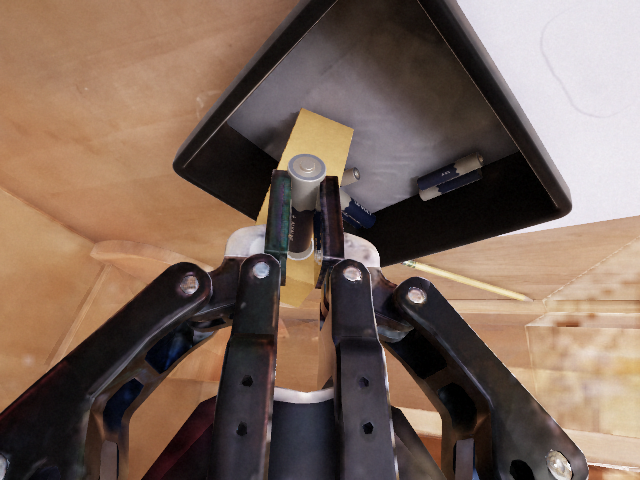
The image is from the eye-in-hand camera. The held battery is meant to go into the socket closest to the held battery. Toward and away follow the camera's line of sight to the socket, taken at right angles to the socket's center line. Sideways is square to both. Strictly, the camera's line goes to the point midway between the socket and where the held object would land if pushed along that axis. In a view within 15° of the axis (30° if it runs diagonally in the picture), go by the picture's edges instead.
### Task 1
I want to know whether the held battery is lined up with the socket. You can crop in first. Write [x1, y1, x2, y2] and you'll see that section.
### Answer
[250, 150, 370, 270]
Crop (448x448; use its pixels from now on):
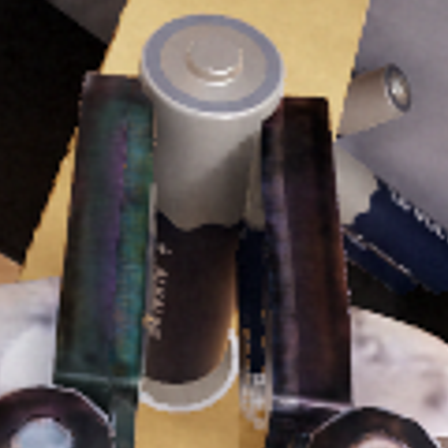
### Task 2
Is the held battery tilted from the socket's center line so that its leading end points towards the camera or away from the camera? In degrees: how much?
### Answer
1° towards
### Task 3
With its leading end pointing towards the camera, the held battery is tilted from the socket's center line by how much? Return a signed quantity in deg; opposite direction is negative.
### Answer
1
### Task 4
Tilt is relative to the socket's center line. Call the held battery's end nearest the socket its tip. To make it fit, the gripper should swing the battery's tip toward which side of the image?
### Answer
Left
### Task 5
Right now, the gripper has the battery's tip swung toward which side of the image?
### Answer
Right
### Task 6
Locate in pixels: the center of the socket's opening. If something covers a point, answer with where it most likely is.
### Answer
(172,348)
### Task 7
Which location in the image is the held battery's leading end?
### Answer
(172,339)
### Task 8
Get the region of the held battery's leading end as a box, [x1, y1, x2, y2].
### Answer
[118, 294, 226, 386]
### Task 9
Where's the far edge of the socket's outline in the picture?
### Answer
(196,301)
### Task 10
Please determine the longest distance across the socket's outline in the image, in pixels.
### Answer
126
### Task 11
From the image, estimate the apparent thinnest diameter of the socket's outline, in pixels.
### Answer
108
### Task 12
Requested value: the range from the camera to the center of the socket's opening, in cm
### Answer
16.1 cm
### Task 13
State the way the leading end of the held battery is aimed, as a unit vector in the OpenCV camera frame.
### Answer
[-0.14, 0.54, 0.83]
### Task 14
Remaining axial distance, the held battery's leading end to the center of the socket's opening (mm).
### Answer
2.4 mm
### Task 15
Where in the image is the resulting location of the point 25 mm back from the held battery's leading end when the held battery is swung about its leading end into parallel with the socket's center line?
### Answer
(223,237)
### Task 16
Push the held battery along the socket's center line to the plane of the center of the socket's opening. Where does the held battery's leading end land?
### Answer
(168,347)
